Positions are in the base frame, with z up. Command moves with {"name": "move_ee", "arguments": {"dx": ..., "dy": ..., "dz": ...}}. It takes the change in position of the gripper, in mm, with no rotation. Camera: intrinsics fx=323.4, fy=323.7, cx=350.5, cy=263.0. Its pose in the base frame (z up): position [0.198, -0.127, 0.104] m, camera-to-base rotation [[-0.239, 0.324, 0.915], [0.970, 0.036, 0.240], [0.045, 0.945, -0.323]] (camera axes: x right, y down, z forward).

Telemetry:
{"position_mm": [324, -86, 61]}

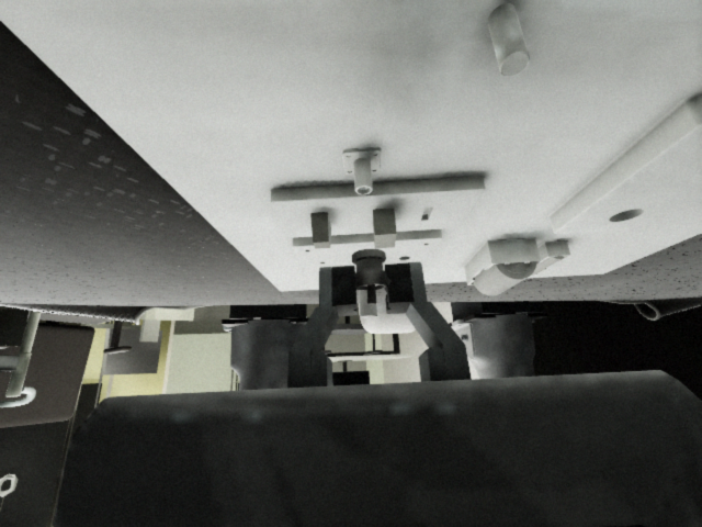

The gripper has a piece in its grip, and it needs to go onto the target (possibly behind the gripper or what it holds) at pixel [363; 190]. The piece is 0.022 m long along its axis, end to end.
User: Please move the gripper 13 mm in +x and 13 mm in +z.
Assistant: {"name": "move_ee", "arguments": {"dx": 13, "dy": 0, "dz": 13}}
